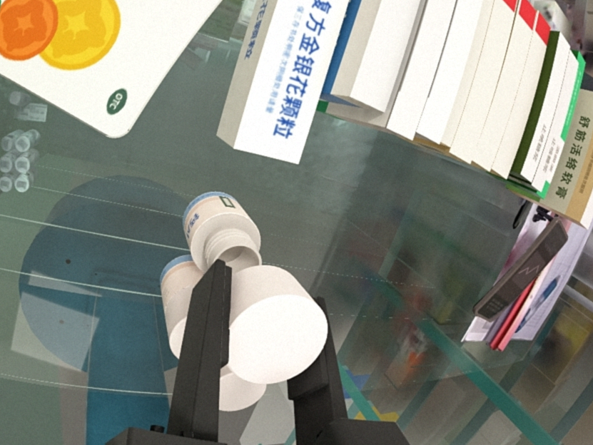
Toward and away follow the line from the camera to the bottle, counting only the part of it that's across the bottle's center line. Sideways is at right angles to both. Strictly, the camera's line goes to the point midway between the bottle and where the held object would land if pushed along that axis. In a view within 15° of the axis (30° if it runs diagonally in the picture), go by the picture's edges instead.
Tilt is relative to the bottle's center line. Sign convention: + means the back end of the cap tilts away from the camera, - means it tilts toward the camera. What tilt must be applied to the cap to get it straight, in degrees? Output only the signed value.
+5.8
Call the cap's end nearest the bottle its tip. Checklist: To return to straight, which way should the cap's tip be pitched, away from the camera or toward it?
The tip should be pitched 5.8° toward the camera.
